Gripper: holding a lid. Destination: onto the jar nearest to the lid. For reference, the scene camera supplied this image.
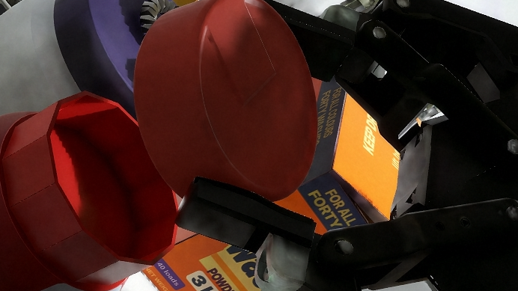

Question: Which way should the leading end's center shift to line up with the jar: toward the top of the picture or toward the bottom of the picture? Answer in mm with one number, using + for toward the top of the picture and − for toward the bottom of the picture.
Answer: -5.2

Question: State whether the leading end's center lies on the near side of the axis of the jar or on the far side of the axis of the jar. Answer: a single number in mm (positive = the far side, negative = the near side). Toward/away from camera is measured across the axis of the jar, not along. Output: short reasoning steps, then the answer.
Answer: Leading end at [205, 111], jar at [119, 176]
Gap along the axis ≈ 27.0 mm
Pushed straight on, it lands at [139, 146]
Its miss has a component of 31.5 px to the far side
Scale that way ≈ 1.71 px/mm
Offset = 31.5 / 1.71 = 18.4 mm
=> 18.4

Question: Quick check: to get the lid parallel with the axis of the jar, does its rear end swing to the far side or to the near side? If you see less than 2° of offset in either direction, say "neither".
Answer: Far side

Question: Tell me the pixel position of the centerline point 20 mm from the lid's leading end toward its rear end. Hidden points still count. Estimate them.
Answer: [256, 97]

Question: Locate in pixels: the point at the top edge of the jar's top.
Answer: [72, 91]

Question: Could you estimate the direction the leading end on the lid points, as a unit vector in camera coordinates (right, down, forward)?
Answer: [-0.80, 0.14, 0.58]

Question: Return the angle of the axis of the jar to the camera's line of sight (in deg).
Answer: 57°

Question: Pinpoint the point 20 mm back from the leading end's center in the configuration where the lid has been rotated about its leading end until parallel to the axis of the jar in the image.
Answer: [257, 82]

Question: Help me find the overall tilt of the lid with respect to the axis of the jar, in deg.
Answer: 16°
